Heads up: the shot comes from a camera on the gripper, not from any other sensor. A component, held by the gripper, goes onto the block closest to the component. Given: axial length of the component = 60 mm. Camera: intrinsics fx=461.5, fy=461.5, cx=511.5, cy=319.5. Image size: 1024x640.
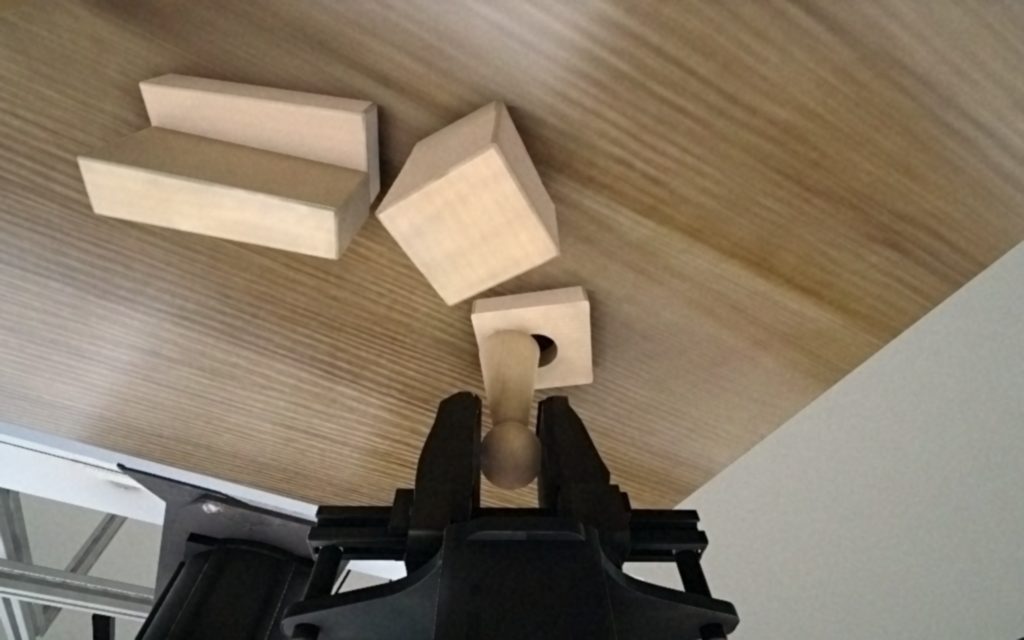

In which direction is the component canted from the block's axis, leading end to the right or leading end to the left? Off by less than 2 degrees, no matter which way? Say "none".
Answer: none
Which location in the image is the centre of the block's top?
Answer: (535,350)
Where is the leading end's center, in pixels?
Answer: (509,352)
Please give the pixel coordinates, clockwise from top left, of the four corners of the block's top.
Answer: (469,314), (589,299), (594,383), (489,394)
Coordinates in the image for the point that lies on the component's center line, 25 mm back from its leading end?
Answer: (510,397)
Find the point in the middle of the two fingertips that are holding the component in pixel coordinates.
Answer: (509,418)
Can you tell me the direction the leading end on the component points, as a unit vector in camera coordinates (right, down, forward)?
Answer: [-0.01, -0.59, 0.81]
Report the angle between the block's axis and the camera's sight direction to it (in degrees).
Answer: 40
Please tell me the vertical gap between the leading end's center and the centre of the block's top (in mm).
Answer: 1
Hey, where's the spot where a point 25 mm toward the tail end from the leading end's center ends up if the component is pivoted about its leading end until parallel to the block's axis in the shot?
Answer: (508,398)
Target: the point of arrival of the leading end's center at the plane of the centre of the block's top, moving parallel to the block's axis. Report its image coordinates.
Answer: (509,351)
